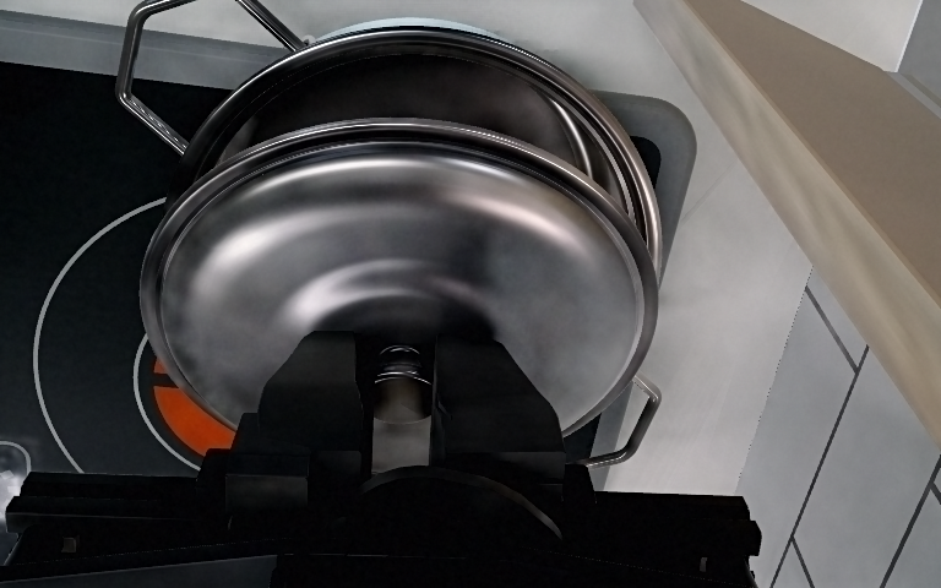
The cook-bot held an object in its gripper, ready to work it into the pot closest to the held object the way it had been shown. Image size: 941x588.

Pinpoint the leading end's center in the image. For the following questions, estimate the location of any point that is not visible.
(402, 321)

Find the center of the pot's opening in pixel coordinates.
(414, 273)

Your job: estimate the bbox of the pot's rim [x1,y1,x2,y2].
[178, 47, 645, 458]

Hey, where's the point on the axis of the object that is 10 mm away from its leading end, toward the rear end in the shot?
(400, 364)

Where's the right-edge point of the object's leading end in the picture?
(655, 324)

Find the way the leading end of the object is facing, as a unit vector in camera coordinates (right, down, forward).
[-0.02, -0.72, 0.70]

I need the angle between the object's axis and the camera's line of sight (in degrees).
47

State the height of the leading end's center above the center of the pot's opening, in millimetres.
25.1

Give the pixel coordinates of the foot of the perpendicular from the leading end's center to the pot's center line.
(415, 341)

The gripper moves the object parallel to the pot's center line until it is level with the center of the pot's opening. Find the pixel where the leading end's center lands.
(402, 255)

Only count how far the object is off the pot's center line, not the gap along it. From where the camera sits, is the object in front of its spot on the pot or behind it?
in front

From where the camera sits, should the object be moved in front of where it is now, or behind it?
behind

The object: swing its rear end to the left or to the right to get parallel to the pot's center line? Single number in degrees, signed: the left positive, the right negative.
-1

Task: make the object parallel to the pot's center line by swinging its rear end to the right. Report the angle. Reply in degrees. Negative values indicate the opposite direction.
1

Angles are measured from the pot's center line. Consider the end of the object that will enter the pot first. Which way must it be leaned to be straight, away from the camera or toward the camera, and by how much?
Away from the camera, 16°

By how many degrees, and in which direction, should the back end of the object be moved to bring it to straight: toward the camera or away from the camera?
16°, toward the camera

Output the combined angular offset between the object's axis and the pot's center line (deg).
16
